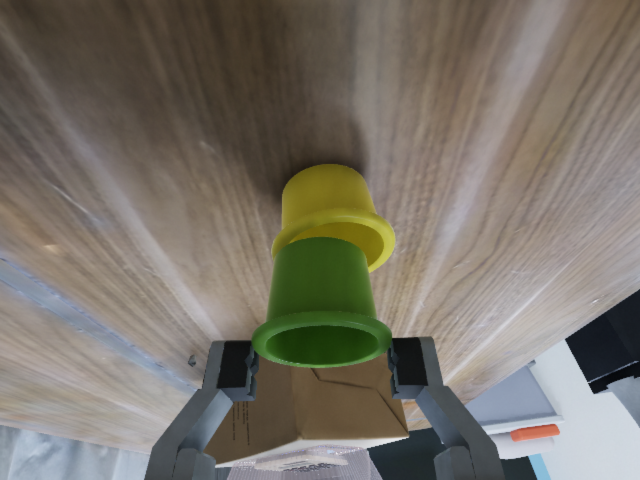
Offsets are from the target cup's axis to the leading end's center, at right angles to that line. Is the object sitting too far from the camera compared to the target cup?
No

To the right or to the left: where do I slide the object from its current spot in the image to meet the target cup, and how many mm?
To the right, 6.6 mm

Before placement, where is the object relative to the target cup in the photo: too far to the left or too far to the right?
It's too far to the left.

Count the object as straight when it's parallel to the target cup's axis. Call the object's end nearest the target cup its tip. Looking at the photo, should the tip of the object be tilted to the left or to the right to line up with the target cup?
To the left.
